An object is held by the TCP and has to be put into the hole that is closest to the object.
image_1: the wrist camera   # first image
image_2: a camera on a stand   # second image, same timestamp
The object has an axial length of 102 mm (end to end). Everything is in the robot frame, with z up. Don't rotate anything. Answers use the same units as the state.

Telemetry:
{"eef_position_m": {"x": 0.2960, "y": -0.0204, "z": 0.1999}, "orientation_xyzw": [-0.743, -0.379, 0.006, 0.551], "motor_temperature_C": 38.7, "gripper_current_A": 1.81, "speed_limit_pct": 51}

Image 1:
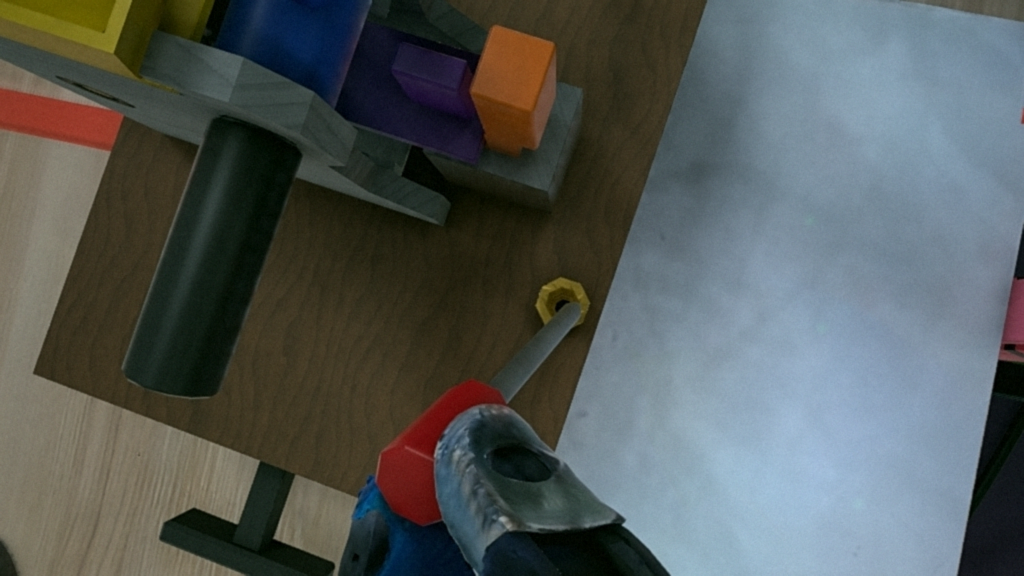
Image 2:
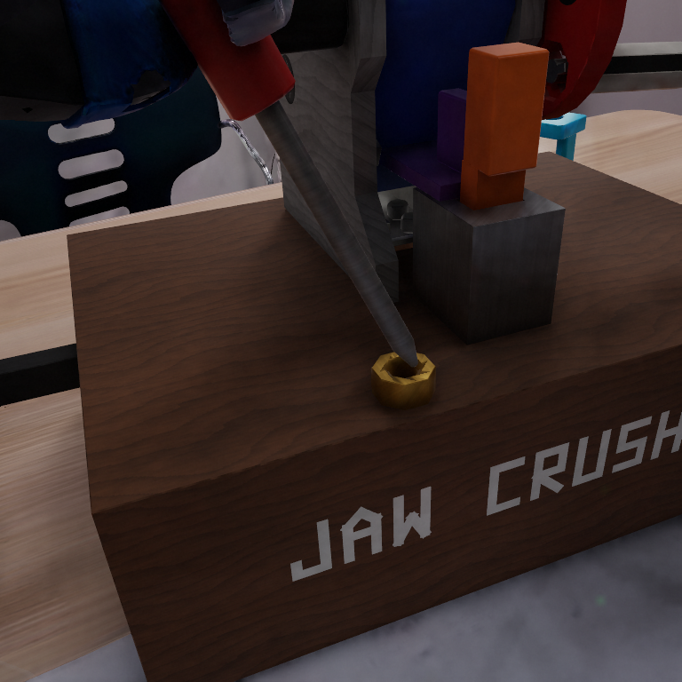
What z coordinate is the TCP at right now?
0.1999 m

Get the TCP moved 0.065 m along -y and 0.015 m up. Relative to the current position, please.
{"x": 0.0000, "y": -0.0650, "z": 0.0150}

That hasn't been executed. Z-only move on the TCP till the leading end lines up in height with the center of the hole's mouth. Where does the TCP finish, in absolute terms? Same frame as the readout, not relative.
{"x": 0.2960, "y": -0.0204, "z": 0.1970}
